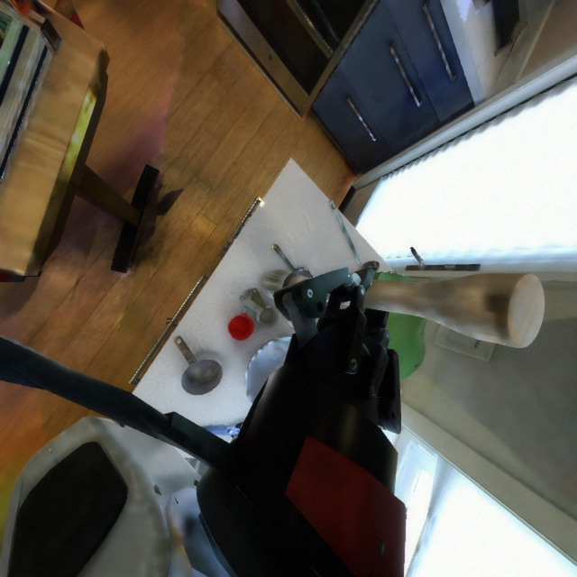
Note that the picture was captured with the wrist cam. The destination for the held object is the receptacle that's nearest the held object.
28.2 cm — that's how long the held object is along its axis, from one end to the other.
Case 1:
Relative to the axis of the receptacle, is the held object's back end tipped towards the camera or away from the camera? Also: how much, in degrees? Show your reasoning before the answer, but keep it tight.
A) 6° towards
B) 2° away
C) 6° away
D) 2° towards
Leading end at (298, 285)
50 mm back along its center line: (309, 287)
If it were straight, that would be at (311, 288)
The difference has a component of 2.4 px towards the camera
At about 0.49 px/mm, that's 2.4 / 0.49 = 4.9 mm
Its back end leans asin(4.9 / 50) = 6° that way, so its leading end points away from the camera
Answer: A
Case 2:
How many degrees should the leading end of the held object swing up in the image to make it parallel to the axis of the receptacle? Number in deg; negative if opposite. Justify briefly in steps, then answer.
Leading end at (298, 285)
50 mm back along its center line: (309, 287)
If it were straight, that would be at (311, 288)
The difference has a component of 0.5 px up in the image
At about 0.57 px/mm, that's 0.5 / 0.57 = 0.9 mm
Its back end leans asin(0.9 / 50) = 1° that way, so its leading end points down in the image
Answer: 1
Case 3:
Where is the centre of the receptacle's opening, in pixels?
(300, 289)
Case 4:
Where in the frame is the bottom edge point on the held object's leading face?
(296, 295)
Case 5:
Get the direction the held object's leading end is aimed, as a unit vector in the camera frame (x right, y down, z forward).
[-0.34, -0.06, 0.94]
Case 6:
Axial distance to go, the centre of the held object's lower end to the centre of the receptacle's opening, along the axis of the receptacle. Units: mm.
Hard to tell at this size: probably 0 to 33 mm. A closer look would settle it.
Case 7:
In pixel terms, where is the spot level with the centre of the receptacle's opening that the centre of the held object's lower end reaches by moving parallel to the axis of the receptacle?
(297, 285)
